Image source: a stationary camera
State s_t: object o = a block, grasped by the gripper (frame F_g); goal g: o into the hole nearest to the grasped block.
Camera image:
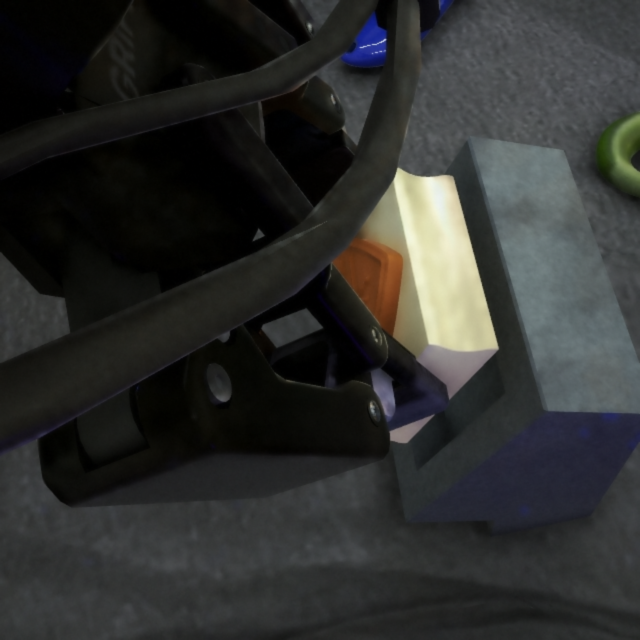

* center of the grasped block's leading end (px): (429, 313)
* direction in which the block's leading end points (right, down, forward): [0.94, 0.08, 0.34]
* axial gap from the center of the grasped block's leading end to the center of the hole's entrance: 10.2 mm
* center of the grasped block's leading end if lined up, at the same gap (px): (404, 347)
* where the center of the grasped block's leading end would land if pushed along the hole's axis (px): (464, 315)
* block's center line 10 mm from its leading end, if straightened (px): (395, 311)
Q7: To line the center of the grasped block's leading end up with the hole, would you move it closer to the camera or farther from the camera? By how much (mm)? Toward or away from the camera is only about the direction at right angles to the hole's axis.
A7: 13.7 mm farther
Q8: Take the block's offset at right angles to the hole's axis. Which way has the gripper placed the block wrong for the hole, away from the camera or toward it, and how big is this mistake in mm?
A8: Toward the camera, 13.7 mm.
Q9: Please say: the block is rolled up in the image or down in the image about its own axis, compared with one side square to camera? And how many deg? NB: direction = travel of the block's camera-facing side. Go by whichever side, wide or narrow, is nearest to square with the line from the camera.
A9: 35° up
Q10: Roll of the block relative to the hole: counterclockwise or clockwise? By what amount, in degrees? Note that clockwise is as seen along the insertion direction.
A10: 1° counterclockwise
